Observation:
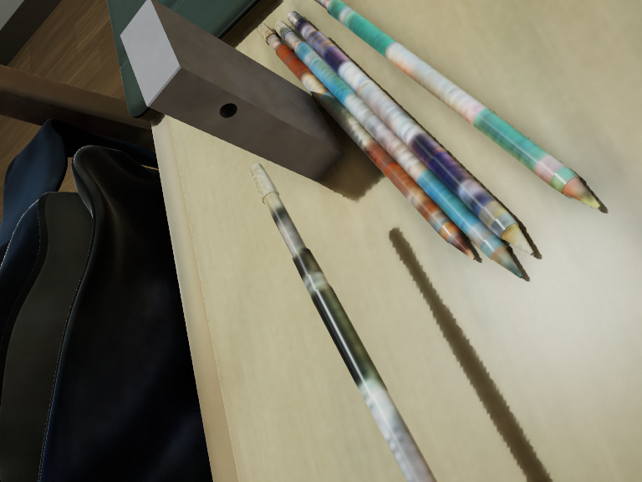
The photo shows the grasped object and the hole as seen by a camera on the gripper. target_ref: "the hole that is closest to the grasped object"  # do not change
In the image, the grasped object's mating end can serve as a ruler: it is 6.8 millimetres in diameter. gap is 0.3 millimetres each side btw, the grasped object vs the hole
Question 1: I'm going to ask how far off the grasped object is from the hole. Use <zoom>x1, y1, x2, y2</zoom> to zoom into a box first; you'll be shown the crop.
<zoom>210, 70, 350, 210</zoom>
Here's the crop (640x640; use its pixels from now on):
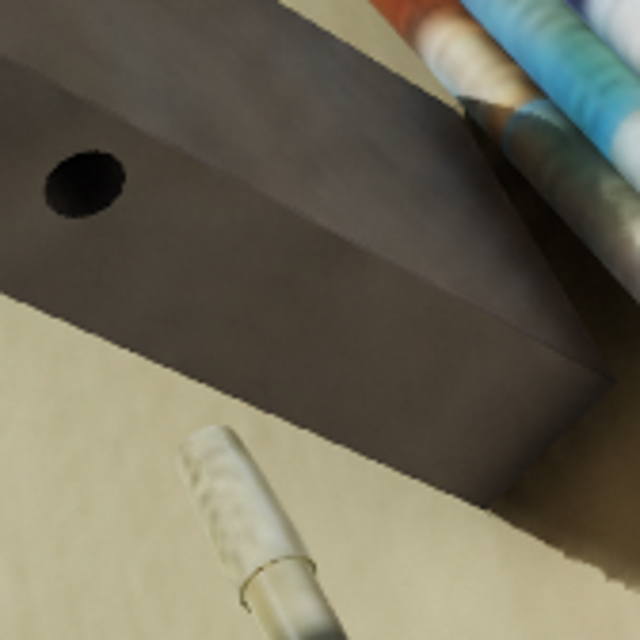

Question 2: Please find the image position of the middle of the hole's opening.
[84, 184]

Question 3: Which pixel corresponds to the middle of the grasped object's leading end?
[204, 445]

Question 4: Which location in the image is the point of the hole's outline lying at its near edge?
[71, 155]

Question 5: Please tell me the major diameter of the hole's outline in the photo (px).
85

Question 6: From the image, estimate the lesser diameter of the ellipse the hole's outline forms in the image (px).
62

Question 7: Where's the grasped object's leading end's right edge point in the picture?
[236, 429]

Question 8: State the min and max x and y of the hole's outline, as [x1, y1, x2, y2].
[44, 150, 125, 217]

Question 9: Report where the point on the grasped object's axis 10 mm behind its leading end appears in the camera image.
[252, 535]

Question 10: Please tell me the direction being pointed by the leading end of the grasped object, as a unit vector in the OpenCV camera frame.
[-0.43, -0.77, 0.47]

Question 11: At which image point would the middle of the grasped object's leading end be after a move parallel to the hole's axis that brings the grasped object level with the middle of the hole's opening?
[89, 202]

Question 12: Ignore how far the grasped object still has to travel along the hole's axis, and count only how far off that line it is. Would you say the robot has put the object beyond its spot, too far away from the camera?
Yes

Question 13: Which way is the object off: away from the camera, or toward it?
away

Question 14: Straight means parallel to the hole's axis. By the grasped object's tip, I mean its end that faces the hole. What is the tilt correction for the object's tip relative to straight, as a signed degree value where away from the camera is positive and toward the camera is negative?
+3°

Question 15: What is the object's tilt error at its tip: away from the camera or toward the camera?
The tip is off by 3° toward the camera.

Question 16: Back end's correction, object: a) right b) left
b

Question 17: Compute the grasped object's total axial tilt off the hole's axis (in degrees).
4
